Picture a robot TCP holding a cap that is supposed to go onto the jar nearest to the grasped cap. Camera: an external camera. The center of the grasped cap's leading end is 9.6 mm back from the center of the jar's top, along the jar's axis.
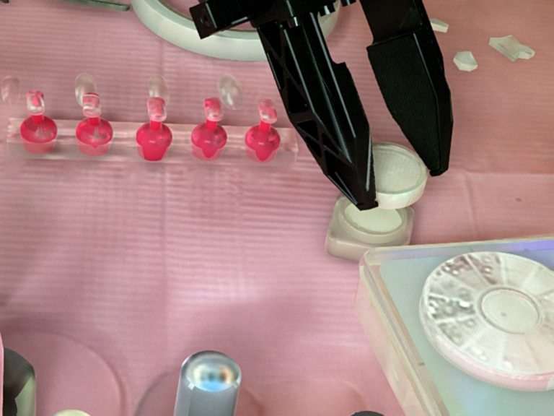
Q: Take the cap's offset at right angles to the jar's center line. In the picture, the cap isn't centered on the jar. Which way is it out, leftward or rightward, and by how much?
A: Rightward, 1 mm

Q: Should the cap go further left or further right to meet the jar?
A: left

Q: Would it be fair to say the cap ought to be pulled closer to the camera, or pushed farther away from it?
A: pulled
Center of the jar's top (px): [374, 212]
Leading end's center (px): [384, 181]
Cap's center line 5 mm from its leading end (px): [386, 170]
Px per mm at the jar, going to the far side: 1.7
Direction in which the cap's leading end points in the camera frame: [-0.11, 0.74, 0.67]
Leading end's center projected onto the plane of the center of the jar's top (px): [379, 200]
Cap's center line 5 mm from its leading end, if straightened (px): [386, 170]
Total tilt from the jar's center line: 1.7°
